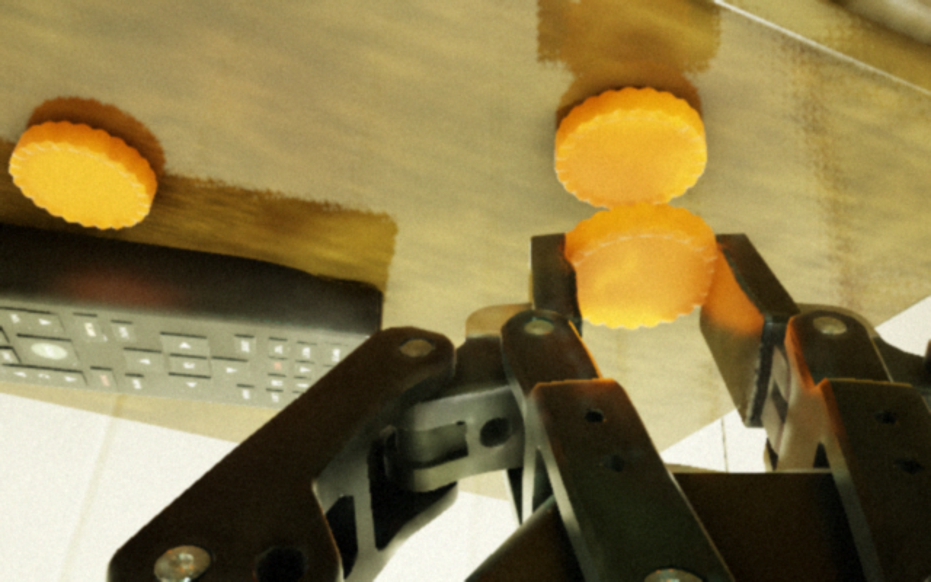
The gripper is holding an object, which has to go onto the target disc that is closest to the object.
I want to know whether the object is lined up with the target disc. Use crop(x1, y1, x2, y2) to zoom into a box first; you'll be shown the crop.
crop(430, 50, 790, 410)
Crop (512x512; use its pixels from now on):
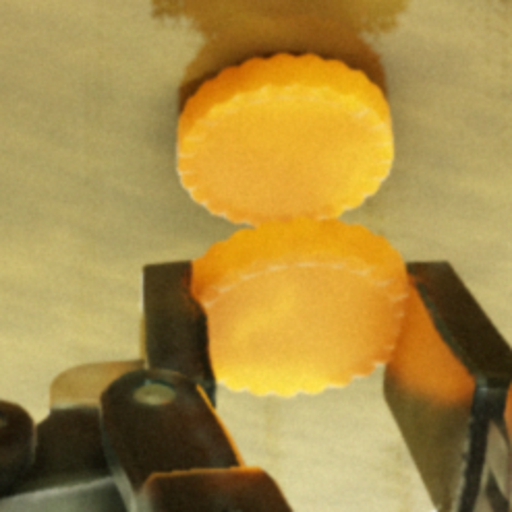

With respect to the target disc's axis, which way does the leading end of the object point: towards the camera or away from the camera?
Away

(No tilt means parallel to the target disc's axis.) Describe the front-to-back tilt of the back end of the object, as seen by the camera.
Leaning toward the camera
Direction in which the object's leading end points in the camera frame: [0.01, -0.79, 0.61]
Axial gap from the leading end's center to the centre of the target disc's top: 22.7 mm
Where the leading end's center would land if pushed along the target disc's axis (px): (285, 171)
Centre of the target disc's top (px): (284, 163)

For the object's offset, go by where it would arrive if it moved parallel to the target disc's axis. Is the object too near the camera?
No

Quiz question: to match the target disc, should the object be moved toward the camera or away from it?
Toward it
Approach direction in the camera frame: [0.07, -0.84, 0.54]
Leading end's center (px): (290, 293)

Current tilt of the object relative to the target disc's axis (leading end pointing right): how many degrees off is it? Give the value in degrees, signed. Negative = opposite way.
-4

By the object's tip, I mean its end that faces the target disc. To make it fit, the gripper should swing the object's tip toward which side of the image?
Right
